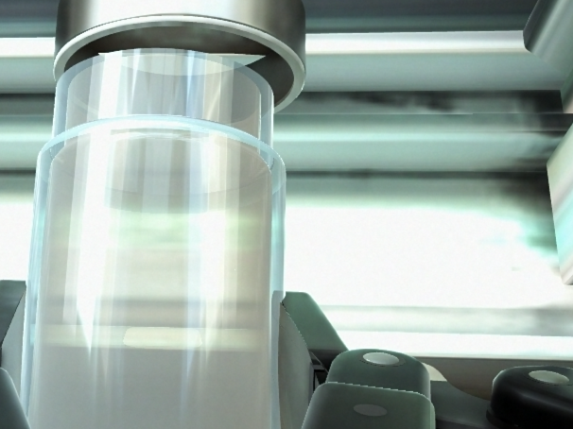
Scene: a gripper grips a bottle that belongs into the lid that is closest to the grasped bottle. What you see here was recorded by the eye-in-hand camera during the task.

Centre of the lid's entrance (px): [177, 81]
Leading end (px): [163, 97]
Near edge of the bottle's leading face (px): [165, 46]
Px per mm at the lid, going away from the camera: 2.5
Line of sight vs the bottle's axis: 65°
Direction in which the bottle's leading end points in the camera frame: [0.06, -0.94, 0.33]
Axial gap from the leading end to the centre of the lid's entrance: 2 mm
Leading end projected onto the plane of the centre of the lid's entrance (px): [164, 86]

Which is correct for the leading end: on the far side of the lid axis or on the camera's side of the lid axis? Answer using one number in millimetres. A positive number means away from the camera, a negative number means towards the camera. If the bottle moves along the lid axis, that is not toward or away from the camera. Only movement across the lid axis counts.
2
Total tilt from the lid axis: 0°
